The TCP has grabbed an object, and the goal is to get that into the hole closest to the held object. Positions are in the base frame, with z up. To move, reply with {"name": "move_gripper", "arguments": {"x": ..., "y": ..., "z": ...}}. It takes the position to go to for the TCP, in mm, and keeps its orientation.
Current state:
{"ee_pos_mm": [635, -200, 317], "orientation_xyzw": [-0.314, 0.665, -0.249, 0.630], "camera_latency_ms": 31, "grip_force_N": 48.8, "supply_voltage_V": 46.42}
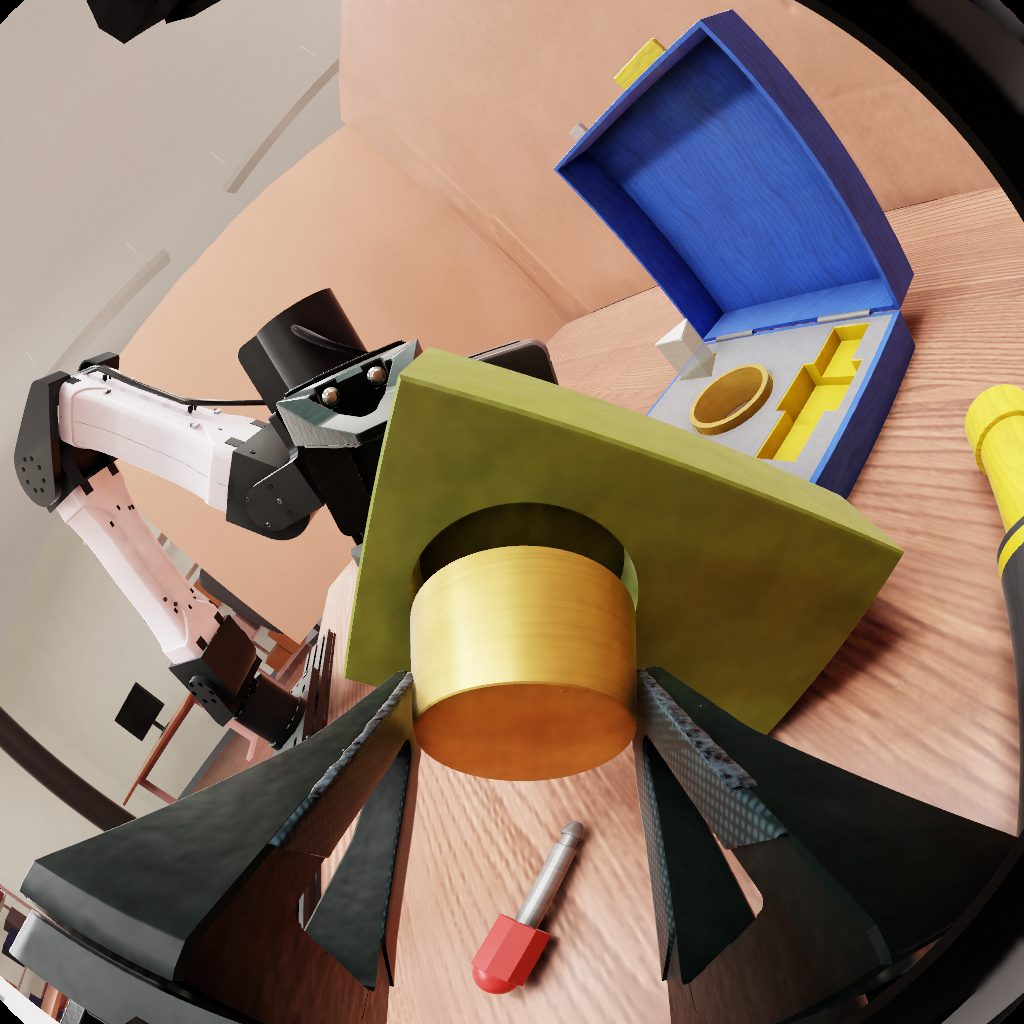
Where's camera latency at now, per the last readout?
31 ms
